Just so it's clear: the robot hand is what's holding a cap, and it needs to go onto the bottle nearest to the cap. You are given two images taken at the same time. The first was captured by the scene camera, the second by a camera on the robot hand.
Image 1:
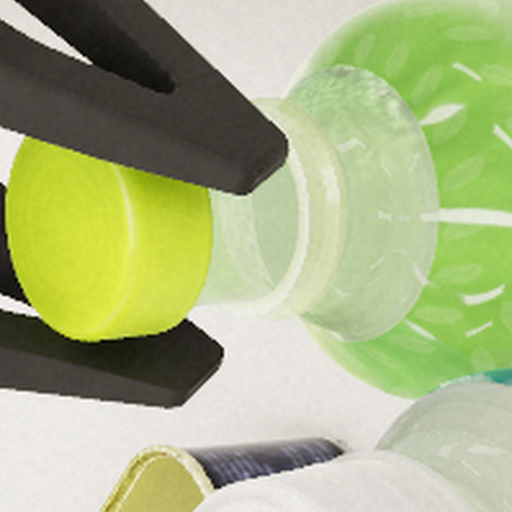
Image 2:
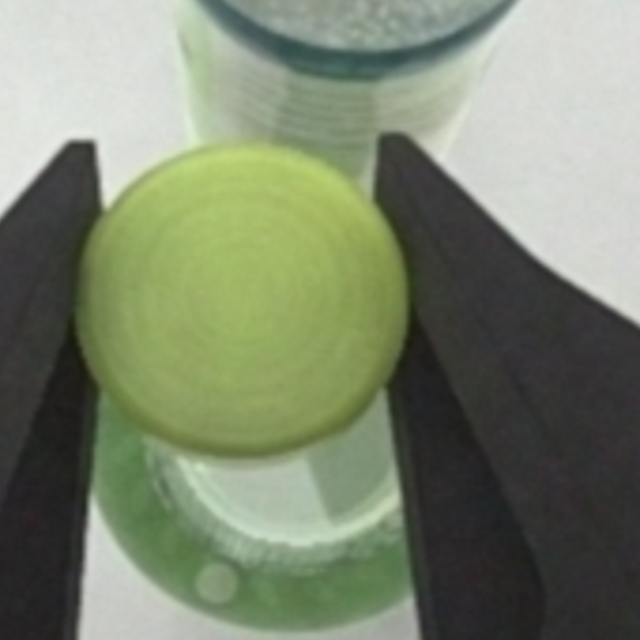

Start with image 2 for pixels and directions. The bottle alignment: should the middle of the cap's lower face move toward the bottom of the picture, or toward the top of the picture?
down
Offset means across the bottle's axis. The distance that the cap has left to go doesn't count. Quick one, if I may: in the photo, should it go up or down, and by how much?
Down, 9.0 mm
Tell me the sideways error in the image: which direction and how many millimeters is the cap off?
Left, 6.5 mm
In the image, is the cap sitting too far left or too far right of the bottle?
Left
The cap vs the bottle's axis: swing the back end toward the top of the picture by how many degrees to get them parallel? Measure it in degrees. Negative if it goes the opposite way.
-2
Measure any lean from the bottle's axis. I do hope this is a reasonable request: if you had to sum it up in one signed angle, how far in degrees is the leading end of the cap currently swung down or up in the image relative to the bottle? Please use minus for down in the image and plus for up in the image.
-2°
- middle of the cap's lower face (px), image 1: x=139, y=217
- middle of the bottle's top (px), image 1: x=181, y=214
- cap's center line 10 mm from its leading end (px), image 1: x=76, y=224
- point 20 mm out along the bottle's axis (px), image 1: x=59, y=224
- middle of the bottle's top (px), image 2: x=304, y=416
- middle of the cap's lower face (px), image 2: x=242, y=317
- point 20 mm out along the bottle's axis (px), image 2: x=314, y=403
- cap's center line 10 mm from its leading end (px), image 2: x=241, y=297
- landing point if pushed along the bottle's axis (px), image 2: x=243, y=337
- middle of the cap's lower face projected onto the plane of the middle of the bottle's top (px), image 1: x=230, y=210
